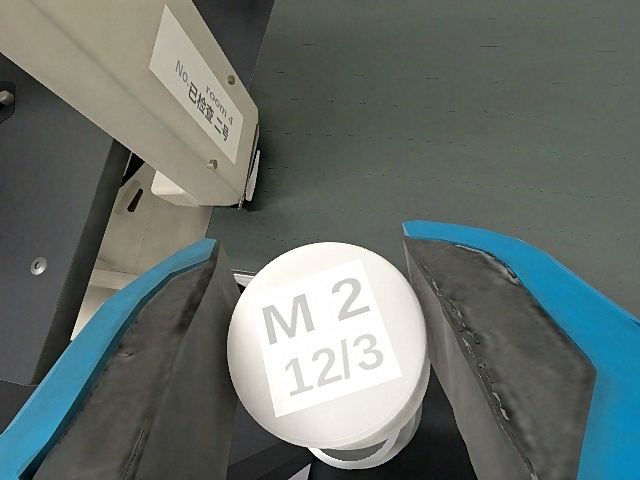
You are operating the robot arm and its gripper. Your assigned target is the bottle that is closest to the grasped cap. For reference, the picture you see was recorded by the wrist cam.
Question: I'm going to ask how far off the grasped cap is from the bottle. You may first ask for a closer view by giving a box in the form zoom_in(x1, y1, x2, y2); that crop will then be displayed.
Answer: zoom_in(190, 140, 530, 480)
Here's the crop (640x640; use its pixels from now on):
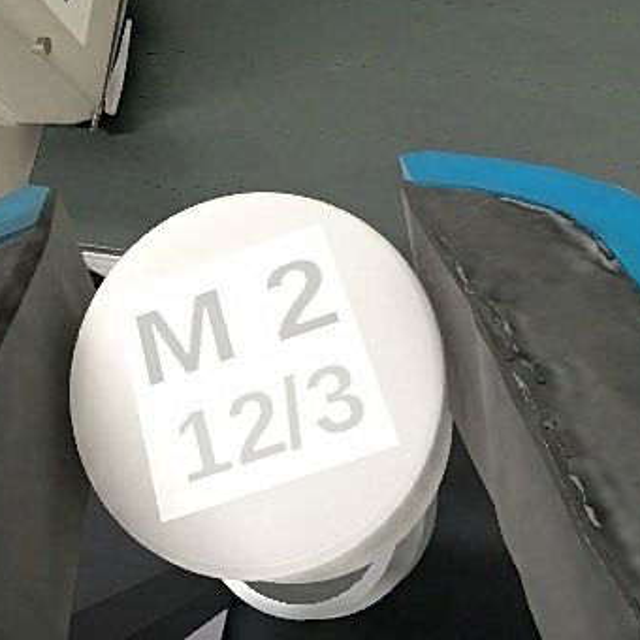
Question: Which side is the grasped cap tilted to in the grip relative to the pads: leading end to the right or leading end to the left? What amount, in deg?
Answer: 1 degree right
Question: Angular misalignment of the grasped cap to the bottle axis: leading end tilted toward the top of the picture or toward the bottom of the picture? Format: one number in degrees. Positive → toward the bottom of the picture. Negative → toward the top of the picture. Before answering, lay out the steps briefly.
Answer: Leading end at [290, 407]
20 mm back along its center line: [259, 377]
If it were straight, that would be at [266, 400]
The difference has a component of 22.5 px toward the top of the picture
At about 9.42 px/mm, that's 22.5 / 9.42 = 2.4 mm
Its rear end leans asin(2.4 / 20) = 7° that way, so its leading end points toward the bottom of the picture
=> 7
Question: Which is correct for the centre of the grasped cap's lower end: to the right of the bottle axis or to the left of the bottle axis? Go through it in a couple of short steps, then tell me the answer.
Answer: Leading end at [290, 407], bottle at [295, 504]
Gap along the axis ≈ 35.9 mm
Pushed straight on, it lands at [318, 416]
Its miss has a component of 24.7 px to the right
Scale that way ≈ 5.74 px/mm
Offset = 24.7 / 5.74 = 4.3 mm
=> right
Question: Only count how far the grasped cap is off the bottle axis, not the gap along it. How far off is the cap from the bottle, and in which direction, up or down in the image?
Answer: 14.5 mm up
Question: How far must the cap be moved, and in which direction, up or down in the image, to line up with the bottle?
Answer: 14.5 mm down
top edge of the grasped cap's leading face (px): [291, 260]
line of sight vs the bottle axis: 8 degrees
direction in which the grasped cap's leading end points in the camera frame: [0.22, 0.42, 0.88]
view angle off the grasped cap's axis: 13 degrees
